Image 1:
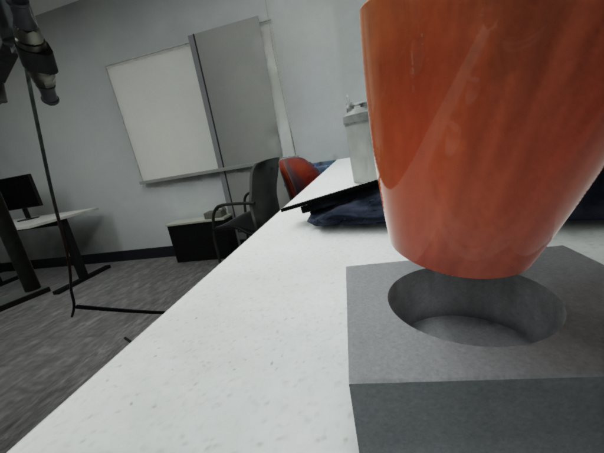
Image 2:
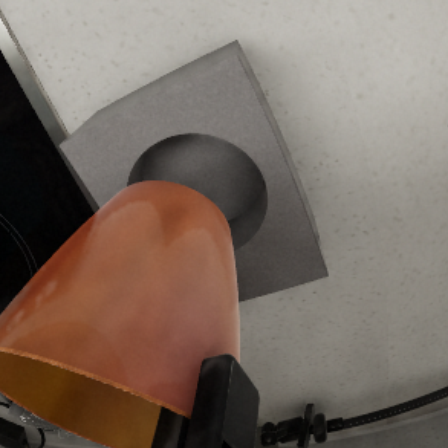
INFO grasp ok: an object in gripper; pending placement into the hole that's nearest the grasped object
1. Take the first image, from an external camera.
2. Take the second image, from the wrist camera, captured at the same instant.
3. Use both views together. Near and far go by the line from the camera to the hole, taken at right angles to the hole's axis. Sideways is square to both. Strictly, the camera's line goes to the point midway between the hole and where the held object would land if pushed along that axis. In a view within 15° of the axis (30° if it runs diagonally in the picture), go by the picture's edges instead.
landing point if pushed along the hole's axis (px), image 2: (179,195)
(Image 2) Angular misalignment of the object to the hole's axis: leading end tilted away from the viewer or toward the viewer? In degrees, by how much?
12° toward
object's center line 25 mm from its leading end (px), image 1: (466,182)
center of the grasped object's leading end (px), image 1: (454,243)
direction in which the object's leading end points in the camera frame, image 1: [0.05, 0.90, 0.43]
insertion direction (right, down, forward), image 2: [0.26, -0.51, 0.82]
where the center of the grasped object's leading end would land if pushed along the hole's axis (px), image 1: (456,304)
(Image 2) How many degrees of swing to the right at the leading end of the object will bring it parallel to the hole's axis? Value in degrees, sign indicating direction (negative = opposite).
-3
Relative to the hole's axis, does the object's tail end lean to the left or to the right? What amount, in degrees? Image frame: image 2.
3° left
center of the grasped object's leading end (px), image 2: (168,229)
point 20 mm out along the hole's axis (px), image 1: (464,253)
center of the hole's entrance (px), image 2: (196,201)
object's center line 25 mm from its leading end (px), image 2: (150,278)
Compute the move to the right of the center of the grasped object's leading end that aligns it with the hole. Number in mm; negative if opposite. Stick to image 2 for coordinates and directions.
8.2
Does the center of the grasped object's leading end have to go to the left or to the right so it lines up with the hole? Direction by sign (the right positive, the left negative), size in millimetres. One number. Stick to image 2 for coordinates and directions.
8.2
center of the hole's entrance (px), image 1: (465,296)
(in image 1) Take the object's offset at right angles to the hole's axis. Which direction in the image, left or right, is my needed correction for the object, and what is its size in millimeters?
Right, 3.5 mm
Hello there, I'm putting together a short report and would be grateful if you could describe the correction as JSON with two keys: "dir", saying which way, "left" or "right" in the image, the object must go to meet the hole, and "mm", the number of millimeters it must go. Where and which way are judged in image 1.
{"dir": "right", "mm": 3.5}
